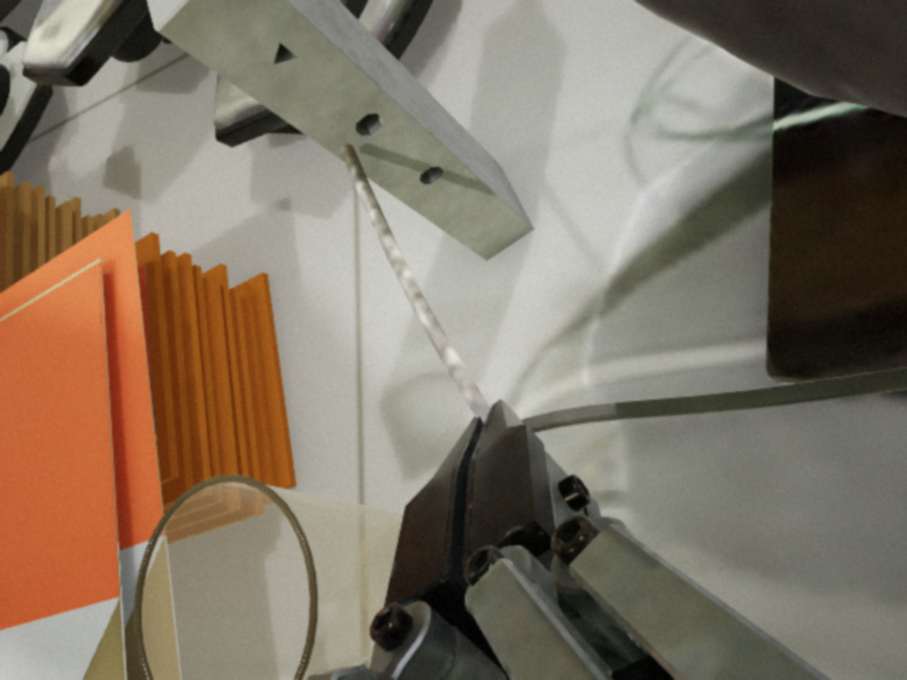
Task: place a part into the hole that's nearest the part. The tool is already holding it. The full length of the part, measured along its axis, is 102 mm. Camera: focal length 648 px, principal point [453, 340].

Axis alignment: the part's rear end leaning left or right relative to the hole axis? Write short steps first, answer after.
Leading end at [346, 148]
50 mm back along its center line: [422, 287]
If it were straight, that would be at [406, 298]
The difference has a component of 18.6 px right
At about 4.18 px/mm, that's 18.6 / 4.18 = 4.4 mm
Its rear end leans asin(4.4 / 50) = 5° that way, so its leading end points left
Final answer: right

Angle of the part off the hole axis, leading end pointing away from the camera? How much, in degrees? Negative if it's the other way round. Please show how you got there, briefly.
If it were straight, the part would be seen about 47° from end-on
It's seen about 45° from end-on
Its rear end leans 47 - 45 = 2° toward the camera, so its leading end points away from the camera
Final answer: +2

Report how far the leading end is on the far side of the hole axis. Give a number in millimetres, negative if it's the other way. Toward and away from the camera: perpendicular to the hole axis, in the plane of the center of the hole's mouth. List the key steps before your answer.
Leading end at [346, 148], hole at [369, 124]
Gap along the axis ≈ 3.0 mm
Pushed straight in, it lands at [343, 140]
Its miss has a component of 5.0 px away from the camera
Scale that way ≈ 2.67 px/mm
Offset = 5.0 / 2.67 = 1.9 mm
Final answer: +1.9
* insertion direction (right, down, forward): [-0.36, -0.84, 0.41]
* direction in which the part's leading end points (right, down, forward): [-0.43, -0.79, 0.44]
